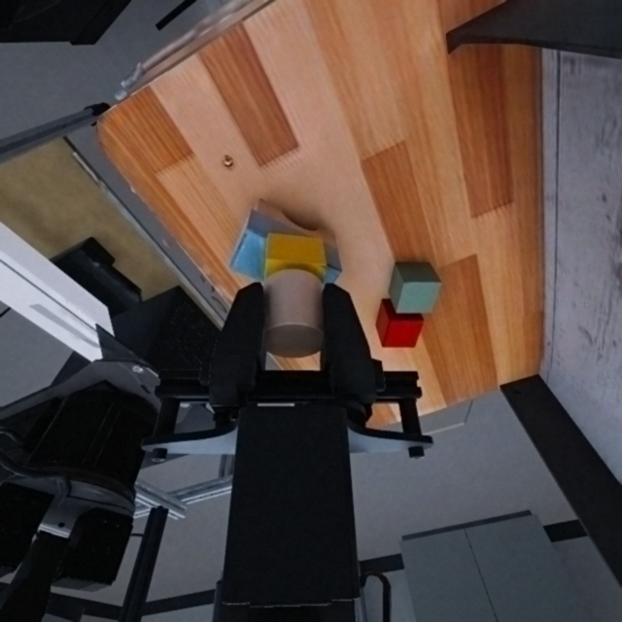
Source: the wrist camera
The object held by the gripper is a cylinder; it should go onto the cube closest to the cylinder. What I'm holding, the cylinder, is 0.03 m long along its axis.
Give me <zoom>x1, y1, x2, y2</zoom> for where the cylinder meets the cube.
<zoom>210, 200, 370, 360</zoom>
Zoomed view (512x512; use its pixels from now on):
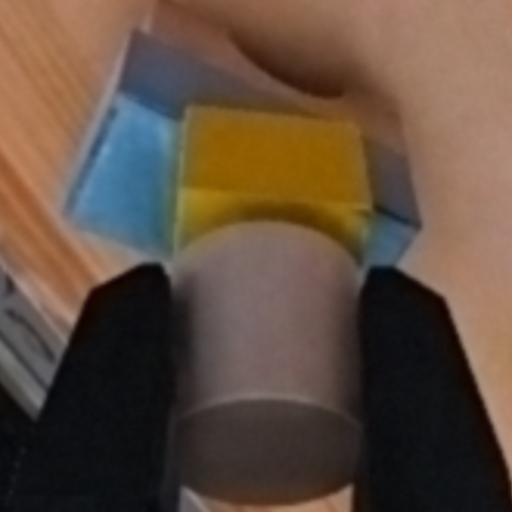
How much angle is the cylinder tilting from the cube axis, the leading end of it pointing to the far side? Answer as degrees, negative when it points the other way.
-14
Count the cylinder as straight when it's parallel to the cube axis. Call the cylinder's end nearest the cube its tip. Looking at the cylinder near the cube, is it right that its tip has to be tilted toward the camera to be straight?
No
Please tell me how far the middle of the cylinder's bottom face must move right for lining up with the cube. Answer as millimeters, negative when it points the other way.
0.3
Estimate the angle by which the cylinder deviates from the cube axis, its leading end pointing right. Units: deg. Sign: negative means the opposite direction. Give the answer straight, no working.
1
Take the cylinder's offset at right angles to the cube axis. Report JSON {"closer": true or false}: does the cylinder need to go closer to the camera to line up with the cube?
{"closer": false}
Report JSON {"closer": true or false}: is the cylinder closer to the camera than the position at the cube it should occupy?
{"closer": true}
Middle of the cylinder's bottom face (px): [264, 283]
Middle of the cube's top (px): [266, 279]
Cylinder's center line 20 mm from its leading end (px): [263, 393]
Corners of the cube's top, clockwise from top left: [177, 191], [375, 211], [344, 357], [165, 342]
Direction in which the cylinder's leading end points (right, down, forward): [-0.02, -0.81, 0.59]
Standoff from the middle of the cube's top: 5.4 mm
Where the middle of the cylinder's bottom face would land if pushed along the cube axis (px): [264, 262]
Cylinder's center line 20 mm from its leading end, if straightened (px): [266, 369]
